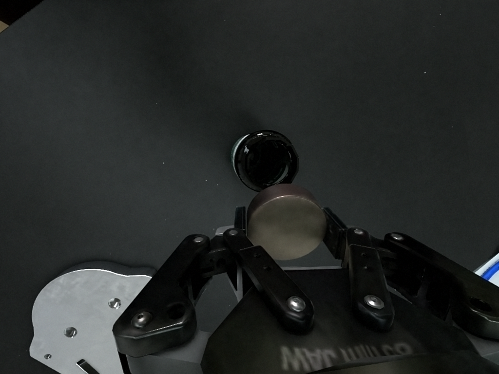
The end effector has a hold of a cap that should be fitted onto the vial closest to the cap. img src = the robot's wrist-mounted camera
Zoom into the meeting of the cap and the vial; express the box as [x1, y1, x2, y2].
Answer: [160, 80, 370, 290]
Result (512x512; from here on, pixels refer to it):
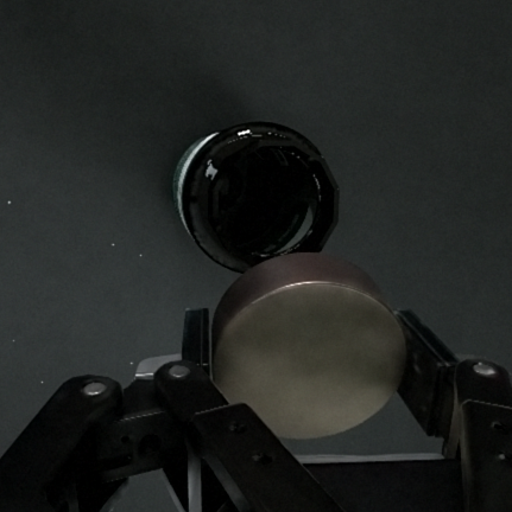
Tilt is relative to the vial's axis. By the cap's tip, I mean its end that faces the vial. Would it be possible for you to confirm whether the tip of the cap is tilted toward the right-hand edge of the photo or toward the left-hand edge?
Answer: It is tilted toward the right-hand edge.
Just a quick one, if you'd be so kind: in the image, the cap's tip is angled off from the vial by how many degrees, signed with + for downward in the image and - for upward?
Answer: -16°
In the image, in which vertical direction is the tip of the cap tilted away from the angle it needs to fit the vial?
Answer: Up
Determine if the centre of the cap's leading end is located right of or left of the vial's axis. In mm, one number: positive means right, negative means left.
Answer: -1.6
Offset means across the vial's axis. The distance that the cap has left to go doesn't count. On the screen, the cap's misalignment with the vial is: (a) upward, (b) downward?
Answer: (b) downward
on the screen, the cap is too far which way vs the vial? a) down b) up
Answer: a
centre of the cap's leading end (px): [299, 330]
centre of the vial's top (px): [277, 206]
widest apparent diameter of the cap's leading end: 177 px
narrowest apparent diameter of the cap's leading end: 144 px
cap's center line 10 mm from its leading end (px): [305, 350]
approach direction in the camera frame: [-0.15, -0.19, 0.97]
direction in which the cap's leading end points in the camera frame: [-0.02, -0.46, 0.89]
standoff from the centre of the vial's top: 36.0 mm
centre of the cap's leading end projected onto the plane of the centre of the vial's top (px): [271, 300]
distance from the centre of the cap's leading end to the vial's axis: 35.2 mm
